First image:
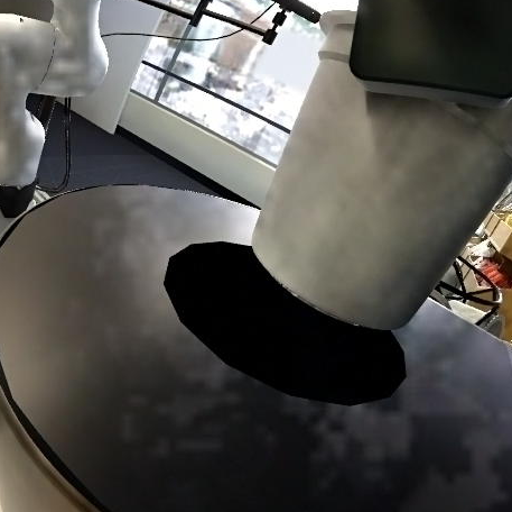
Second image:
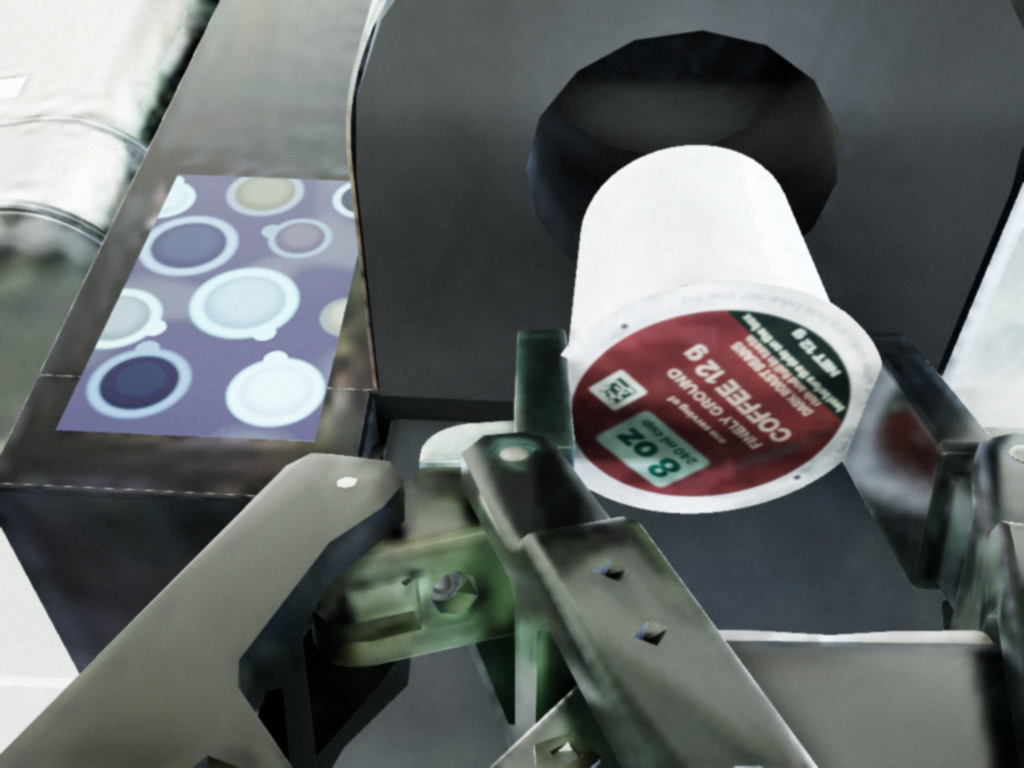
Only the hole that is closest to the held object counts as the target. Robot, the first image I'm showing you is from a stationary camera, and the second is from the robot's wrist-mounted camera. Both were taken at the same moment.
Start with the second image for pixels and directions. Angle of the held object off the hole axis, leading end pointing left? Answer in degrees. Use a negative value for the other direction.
1
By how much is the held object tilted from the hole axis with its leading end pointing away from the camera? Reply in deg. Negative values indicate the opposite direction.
0
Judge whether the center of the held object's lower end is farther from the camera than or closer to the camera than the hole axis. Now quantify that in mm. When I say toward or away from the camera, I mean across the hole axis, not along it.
farther, 4 mm
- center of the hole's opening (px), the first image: (290, 309)
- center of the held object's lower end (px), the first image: (328, 281)
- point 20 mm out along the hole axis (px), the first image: (333, 228)
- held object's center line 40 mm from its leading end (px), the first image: (426, 104)
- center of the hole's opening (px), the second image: (680, 173)
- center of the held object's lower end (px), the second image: (682, 225)
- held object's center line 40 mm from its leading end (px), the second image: (705, 387)
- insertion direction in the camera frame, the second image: [0.05, -0.72, 0.69]
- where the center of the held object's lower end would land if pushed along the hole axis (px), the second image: (679, 192)
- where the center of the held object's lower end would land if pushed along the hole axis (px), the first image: (307, 319)
